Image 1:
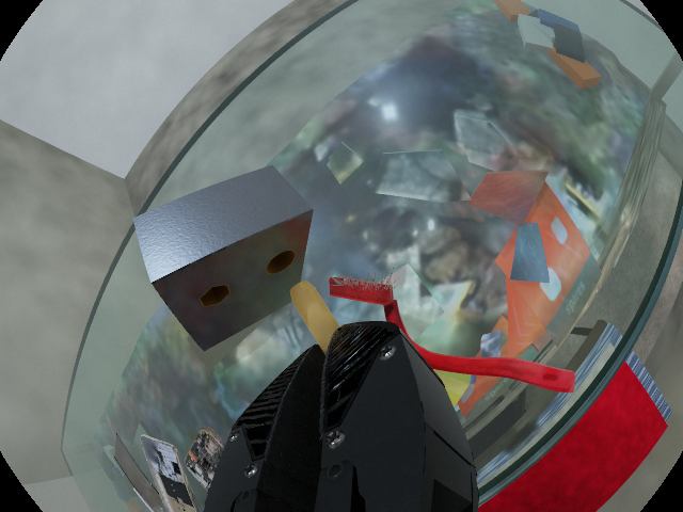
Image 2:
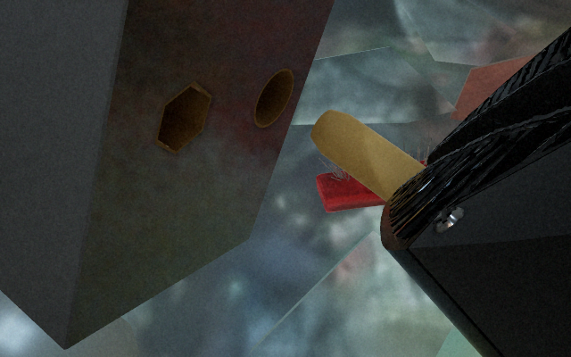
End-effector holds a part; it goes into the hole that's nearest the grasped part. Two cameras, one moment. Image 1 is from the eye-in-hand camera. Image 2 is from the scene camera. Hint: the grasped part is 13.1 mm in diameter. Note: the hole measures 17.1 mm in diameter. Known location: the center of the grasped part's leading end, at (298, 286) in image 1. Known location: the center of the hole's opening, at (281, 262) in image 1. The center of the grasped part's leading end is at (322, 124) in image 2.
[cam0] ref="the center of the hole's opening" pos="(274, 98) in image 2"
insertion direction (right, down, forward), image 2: [-0.80, -0.49, 0.35]

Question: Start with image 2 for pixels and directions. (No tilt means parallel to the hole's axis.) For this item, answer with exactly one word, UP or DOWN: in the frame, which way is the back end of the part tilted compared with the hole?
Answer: DOWN
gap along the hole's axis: 17 mm
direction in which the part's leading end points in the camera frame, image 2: [-0.73, -0.58, 0.37]
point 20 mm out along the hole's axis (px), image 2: (332, 130)

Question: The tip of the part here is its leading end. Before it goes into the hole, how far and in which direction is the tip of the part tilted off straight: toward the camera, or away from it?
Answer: 2° away from the camera

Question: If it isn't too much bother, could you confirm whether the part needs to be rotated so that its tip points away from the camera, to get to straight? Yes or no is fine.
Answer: No
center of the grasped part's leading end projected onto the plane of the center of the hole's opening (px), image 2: (274, 98)
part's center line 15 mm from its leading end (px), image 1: (314, 311)
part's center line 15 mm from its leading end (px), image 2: (365, 155)
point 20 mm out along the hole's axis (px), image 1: (302, 291)
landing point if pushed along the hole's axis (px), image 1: (280, 262)

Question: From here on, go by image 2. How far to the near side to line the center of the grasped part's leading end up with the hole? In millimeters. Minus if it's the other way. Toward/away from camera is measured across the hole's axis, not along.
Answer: 0
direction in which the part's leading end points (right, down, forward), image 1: [-0.54, -0.78, 0.32]
